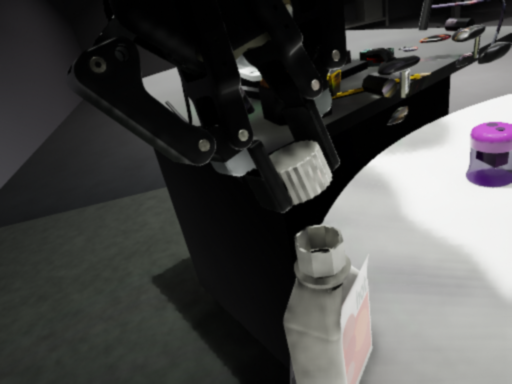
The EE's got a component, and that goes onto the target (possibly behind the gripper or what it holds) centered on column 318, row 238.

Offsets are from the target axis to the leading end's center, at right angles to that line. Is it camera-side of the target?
No.

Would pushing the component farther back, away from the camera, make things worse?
Yes

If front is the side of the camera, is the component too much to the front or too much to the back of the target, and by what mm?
Too much to the back, 5 mm.

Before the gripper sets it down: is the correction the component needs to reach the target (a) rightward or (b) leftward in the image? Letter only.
a

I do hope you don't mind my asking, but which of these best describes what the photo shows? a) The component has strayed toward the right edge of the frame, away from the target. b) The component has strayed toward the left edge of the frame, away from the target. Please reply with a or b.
b

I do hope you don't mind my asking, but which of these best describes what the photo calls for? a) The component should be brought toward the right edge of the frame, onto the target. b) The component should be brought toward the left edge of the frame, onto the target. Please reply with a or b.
a

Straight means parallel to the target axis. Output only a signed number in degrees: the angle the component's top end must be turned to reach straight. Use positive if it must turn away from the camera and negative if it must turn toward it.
-3

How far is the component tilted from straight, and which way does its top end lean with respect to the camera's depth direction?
3 degrees, top end away from the camera

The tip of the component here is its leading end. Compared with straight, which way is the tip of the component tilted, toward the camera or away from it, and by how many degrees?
Toward the camera, 3°

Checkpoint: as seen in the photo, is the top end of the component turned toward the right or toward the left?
left
